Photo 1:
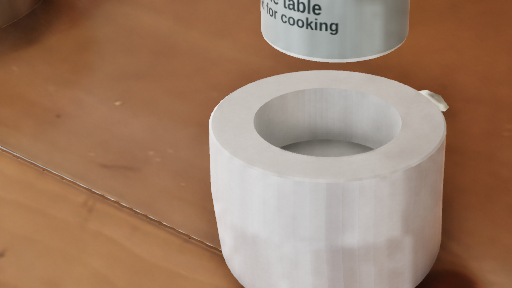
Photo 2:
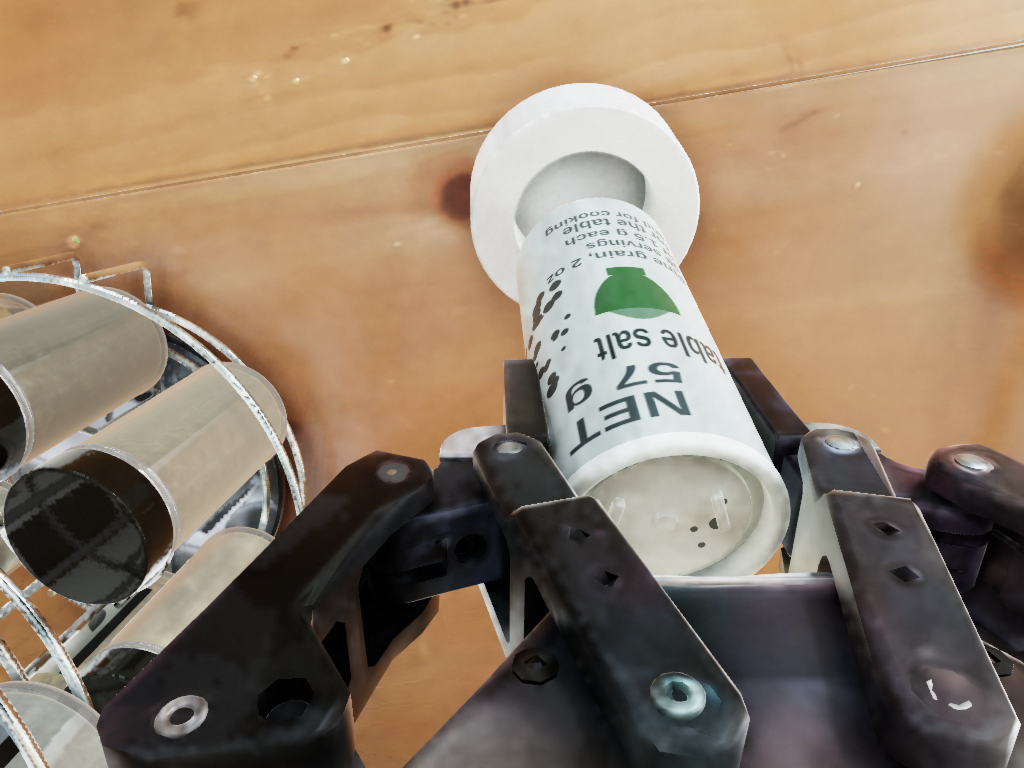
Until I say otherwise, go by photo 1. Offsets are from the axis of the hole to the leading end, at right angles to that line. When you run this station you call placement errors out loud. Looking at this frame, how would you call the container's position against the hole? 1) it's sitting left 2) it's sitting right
2
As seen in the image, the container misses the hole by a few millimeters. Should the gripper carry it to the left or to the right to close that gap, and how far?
To the left, 1.8 mm
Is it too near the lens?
Yes
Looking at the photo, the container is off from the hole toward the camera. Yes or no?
Yes
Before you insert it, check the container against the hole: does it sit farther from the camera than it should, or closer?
Closer
